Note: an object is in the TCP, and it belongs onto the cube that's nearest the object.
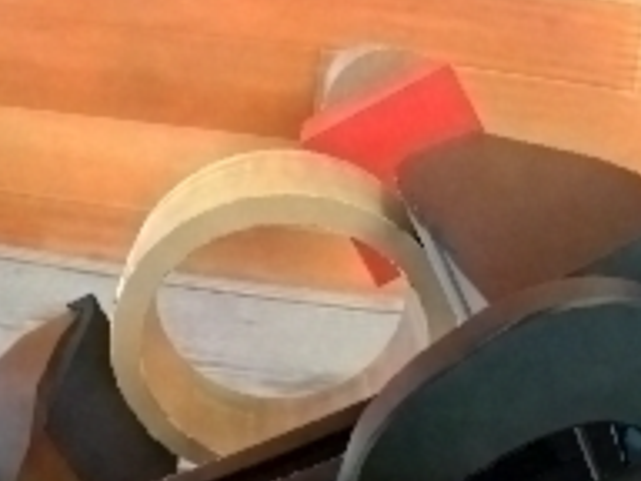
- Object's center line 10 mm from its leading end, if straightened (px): x=276, y=322
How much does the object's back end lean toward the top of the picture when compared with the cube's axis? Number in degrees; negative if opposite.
-9.3
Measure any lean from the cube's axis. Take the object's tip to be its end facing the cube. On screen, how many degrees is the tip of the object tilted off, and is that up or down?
9.3°, up
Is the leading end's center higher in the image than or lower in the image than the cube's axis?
Lower
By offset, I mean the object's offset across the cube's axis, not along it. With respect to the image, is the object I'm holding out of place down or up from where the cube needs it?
down
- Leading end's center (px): x=280, y=295
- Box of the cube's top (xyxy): [296, 62, 526, 291]
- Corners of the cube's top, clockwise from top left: x=296, y=144, x=451, y=62, x=526, y=212, x=377, y=291
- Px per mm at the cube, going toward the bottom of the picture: 5.8
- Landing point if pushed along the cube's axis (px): x=291, y=234
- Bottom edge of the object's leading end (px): x=282, y=417
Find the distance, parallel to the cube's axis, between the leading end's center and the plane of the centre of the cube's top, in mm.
Hard to tell from nearly end-on: about 22 to 36 mm. A look from the side would settle it.
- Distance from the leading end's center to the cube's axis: 23 mm
